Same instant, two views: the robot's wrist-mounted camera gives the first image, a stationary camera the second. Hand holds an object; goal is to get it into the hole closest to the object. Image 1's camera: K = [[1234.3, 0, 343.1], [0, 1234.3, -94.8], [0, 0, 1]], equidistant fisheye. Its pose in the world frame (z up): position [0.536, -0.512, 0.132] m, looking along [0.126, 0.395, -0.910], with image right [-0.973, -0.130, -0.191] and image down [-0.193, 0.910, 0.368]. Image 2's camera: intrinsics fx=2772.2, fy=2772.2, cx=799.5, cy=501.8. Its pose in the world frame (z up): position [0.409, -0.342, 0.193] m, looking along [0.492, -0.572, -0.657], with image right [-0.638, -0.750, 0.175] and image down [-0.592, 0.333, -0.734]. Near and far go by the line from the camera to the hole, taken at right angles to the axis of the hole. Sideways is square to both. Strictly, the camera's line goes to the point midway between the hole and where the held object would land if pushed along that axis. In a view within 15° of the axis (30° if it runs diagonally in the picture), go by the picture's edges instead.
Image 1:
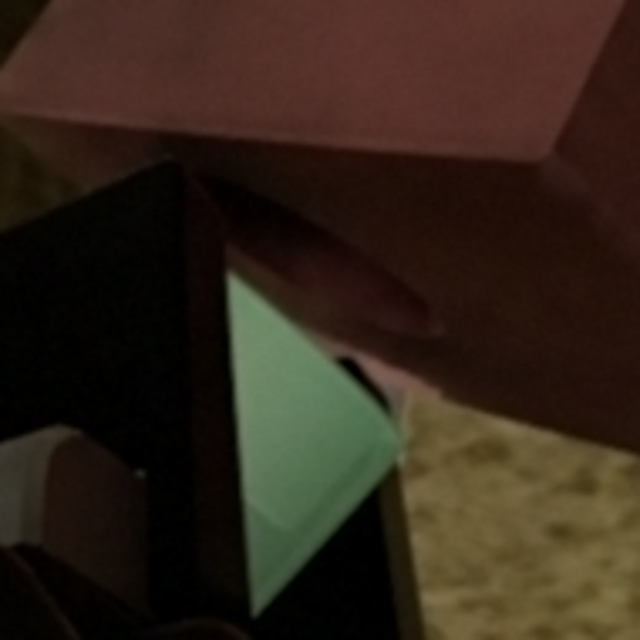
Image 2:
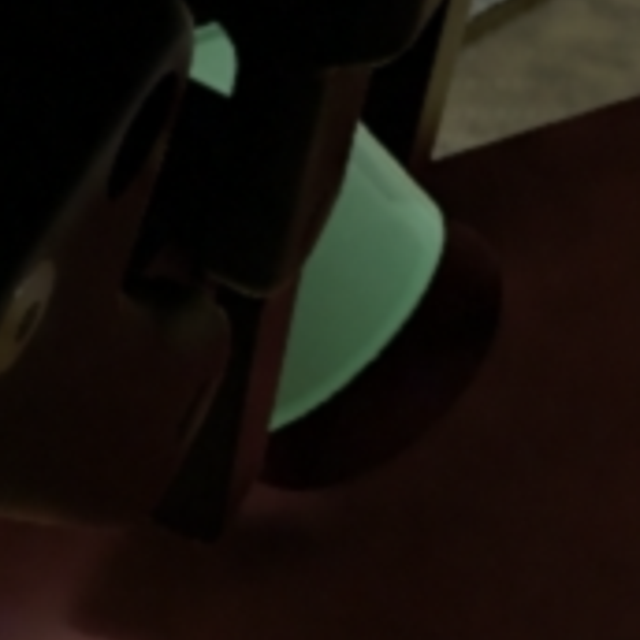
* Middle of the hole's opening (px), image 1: [303, 258]
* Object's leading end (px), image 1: [297, 348]
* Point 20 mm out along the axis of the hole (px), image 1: [180, 462]
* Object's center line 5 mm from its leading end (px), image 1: [255, 392]
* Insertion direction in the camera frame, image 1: [0.48, -0.75, 0.45]
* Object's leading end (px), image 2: [323, 319]
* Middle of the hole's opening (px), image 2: [360, 350]
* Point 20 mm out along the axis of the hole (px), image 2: [205, 193]
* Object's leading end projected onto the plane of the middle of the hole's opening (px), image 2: [375, 372]
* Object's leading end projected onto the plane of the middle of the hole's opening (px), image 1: [338, 277]
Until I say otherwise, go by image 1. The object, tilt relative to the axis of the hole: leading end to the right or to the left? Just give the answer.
Right
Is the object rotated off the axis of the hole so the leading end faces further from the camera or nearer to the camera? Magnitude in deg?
Nearer, 2.0 degrees
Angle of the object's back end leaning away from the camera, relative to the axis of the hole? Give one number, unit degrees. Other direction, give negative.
2.0
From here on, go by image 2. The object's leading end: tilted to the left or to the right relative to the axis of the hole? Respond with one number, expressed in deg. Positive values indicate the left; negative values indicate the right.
-0.1
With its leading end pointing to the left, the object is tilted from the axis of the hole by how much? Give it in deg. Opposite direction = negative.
-0.1
